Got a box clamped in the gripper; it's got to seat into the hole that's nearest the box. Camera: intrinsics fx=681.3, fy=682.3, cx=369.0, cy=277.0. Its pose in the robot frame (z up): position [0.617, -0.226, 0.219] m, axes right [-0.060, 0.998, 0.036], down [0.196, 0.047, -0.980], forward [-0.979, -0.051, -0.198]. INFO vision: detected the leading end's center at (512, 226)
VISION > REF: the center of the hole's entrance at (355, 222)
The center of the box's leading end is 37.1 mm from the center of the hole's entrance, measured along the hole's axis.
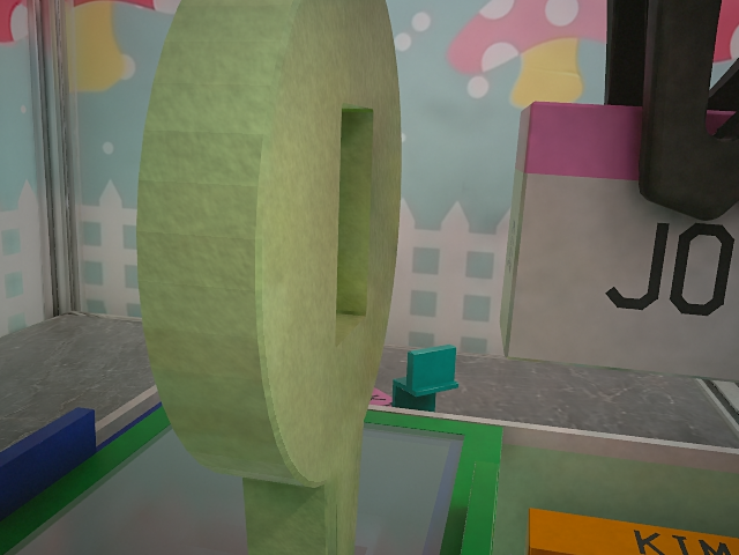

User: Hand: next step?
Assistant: Swing the box's rear end 4° to the near side, pivoting on its leading end. Shift the box 1 mm toward the bottom of the picture and 3 mm to the far side. Then slide it straight in.
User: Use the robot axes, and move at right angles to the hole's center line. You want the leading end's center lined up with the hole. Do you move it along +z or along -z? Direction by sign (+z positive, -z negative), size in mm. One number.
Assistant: -2
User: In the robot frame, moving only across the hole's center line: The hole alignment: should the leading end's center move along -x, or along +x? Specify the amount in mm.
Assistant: 3 mm -x
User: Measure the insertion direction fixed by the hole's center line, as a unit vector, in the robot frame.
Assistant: [-0.16, -0.99, 0.00]
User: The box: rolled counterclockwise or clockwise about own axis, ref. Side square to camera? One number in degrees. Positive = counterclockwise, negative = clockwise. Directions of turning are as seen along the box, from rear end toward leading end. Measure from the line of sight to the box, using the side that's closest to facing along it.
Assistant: 6
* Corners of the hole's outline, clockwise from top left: (341, 102), (373, 109), (366, 315), (335, 348)
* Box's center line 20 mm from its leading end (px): (605, 233)
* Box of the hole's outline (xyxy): [335, 102, 373, 348]
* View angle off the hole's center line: 76°
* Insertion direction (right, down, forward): [-0.97, -0.08, 0.21]
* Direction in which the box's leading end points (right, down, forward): [-0.99, -0.09, 0.13]
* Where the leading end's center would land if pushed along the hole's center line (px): (352, 216)
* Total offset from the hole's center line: 3 mm
